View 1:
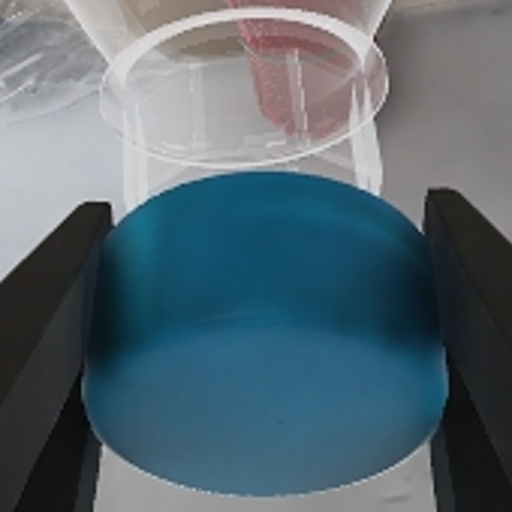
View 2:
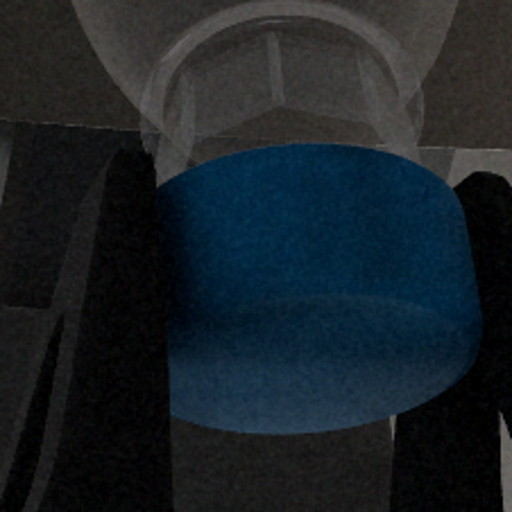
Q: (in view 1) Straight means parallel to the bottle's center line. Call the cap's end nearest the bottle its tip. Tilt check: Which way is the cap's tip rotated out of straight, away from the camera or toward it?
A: The tip is rotated 13° away from the camera.
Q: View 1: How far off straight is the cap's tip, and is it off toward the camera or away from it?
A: 13°, away from the camera
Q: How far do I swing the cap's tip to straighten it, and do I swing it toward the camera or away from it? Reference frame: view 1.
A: 13°, toward the camera
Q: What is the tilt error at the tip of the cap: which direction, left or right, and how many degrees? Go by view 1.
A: Right, 4°
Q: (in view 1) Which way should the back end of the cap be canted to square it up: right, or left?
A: It should be canted right.
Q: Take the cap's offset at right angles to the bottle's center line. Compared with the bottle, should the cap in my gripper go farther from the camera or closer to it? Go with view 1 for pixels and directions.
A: It should go closer to the camera.
